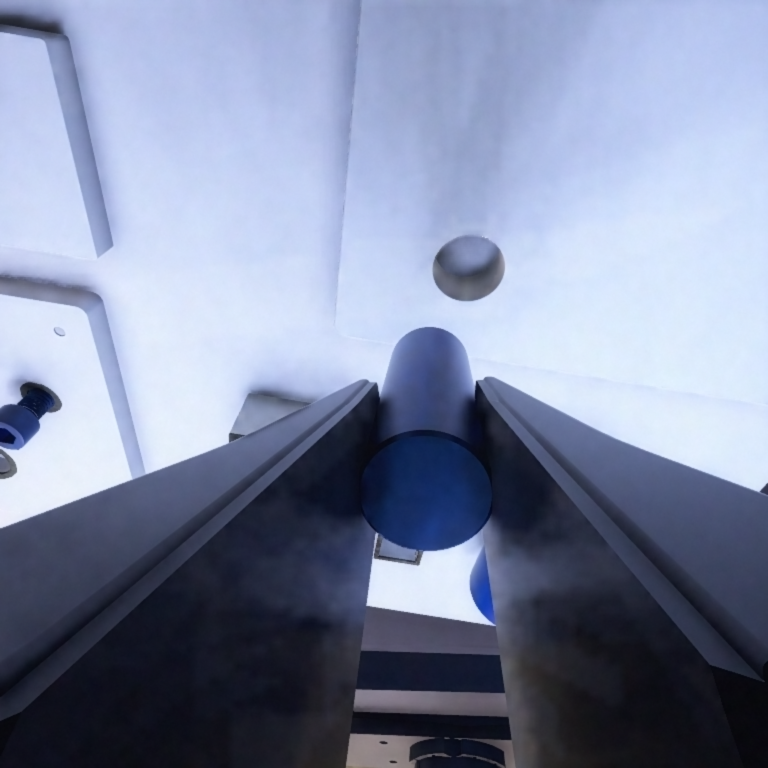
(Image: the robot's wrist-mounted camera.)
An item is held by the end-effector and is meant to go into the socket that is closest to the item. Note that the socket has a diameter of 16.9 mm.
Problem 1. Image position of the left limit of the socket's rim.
(432,271)
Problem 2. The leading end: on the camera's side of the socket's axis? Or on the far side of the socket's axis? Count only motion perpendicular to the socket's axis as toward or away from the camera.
far side
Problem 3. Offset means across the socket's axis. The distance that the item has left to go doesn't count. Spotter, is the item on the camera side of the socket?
No
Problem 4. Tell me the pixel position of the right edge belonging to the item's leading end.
(468,363)
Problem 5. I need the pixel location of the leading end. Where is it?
(429,364)
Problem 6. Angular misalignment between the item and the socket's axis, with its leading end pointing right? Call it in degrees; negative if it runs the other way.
-1
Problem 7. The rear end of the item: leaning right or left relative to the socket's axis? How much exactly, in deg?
right, 1 degree
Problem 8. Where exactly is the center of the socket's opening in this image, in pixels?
(468,269)
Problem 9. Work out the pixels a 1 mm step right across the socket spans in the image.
4.2
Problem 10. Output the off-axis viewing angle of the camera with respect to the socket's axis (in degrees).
26 degrees
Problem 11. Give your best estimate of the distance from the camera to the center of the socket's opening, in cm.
12.6 cm
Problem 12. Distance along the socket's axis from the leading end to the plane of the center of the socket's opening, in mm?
29.6 mm
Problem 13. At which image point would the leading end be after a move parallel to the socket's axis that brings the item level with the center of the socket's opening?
(431,294)
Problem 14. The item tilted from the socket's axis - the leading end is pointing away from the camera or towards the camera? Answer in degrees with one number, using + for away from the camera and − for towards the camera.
+18
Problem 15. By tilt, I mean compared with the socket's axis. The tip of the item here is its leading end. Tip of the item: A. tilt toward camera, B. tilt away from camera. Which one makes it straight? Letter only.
A
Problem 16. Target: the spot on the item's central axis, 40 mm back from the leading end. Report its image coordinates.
(426,456)
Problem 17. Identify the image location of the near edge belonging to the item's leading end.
(427,326)
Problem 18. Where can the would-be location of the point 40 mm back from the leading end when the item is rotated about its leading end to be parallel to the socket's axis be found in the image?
(423,528)
